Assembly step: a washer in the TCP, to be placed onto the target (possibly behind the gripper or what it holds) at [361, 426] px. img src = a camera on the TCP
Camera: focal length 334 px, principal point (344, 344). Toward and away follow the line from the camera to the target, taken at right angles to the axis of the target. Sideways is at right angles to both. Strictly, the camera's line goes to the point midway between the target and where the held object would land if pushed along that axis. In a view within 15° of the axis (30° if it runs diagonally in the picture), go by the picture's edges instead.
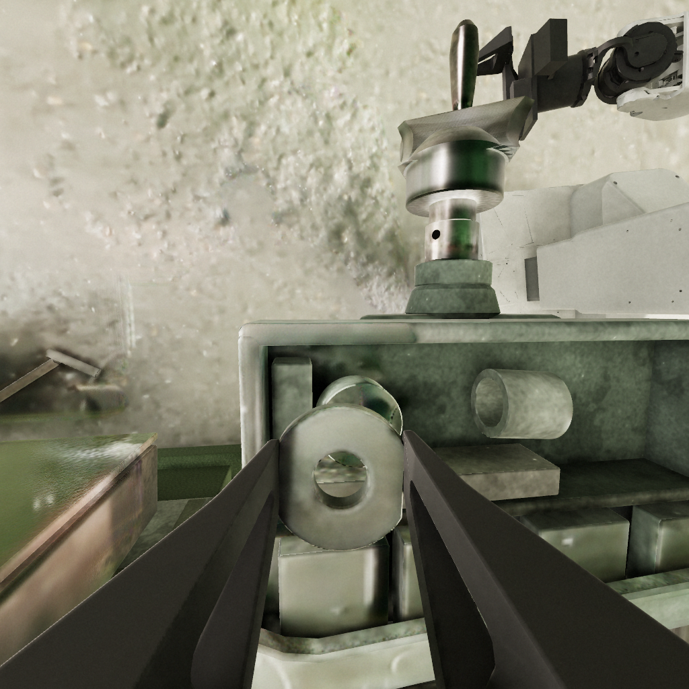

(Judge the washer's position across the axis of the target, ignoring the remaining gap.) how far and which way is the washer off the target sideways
13.8 mm left

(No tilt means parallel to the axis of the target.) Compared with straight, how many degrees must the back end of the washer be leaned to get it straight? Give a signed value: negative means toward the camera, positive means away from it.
+5.9°

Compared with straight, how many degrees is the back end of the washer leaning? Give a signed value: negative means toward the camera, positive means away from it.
-5.9°

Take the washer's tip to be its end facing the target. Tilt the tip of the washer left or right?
Left

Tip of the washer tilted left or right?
Right

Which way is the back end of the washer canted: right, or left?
It's canted left.

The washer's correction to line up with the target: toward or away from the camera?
Away

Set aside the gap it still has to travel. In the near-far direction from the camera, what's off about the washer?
It's too near the camera.
